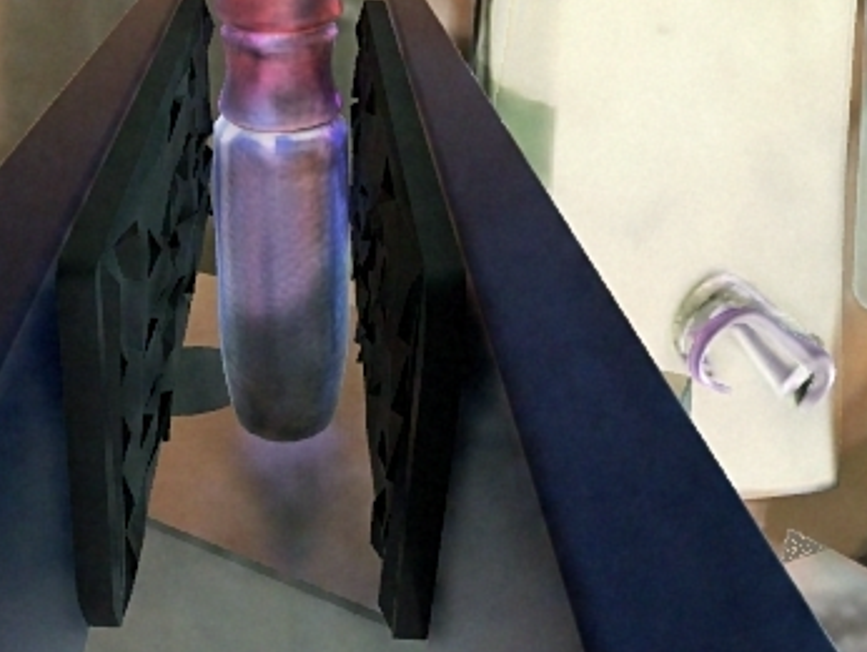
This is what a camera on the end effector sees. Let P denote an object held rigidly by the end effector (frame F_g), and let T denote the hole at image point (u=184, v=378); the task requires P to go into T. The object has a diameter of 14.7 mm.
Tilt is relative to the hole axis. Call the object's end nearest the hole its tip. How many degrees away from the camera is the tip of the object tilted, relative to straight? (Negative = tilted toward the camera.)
13°

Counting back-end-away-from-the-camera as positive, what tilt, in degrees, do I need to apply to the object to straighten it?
13 degrees

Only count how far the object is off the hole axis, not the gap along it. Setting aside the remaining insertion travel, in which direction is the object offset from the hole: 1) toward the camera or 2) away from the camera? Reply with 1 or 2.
1

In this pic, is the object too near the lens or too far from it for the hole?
Too near

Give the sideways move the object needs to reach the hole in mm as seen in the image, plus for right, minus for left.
-12.5 mm

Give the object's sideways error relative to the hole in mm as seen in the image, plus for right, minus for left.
+12.5 mm
